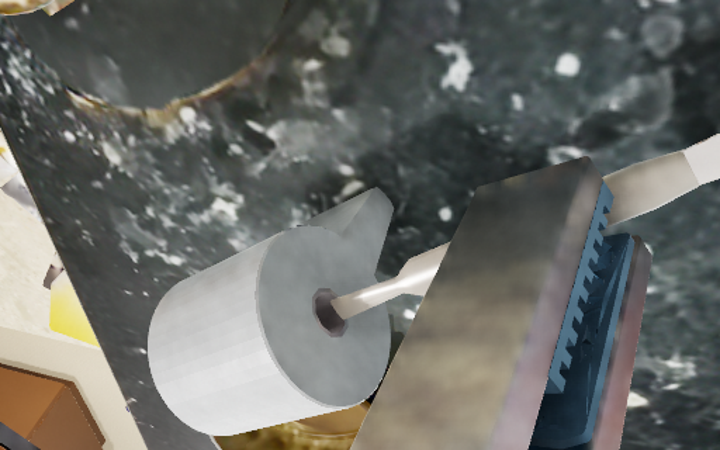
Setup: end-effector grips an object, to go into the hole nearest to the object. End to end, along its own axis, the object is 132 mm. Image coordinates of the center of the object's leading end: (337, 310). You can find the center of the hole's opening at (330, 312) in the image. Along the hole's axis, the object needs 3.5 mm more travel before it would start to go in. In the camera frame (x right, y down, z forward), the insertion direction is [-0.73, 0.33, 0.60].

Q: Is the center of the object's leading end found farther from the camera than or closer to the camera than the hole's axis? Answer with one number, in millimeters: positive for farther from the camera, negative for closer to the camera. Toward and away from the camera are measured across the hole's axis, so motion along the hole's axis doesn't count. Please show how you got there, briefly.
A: Leading end at (337, 310), hole at (330, 312)
Gap along the axis ≈ 3.5 mm
Pushed straight in, it lands at (326, 314)
Its miss has a component of 4.3 px closer to the camera
Scale that way ≈ 2.83 px/mm
Offset = 4.3 / 2.83 = 1.5 mm
Answer: -1.5
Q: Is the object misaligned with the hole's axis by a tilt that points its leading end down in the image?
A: Yes
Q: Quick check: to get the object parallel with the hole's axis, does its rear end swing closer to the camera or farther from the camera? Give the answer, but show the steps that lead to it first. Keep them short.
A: Leading end at (337, 310)
50 mm back along its center line: (532, 231)
If it were straight, that would be at (526, 242)
The difference has a component of 10.7 px farther from the camera
At about 2.16 px/mm, that's 10.7 / 2.16 = 5.0 mm
Its rear end leans asin(5.0 / 50) = 6° that way, so its leading end points closer to the camera
Answer: Closer
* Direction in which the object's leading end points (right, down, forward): [-0.78, 0.37, 0.51]
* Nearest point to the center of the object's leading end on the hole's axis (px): (341, 308)
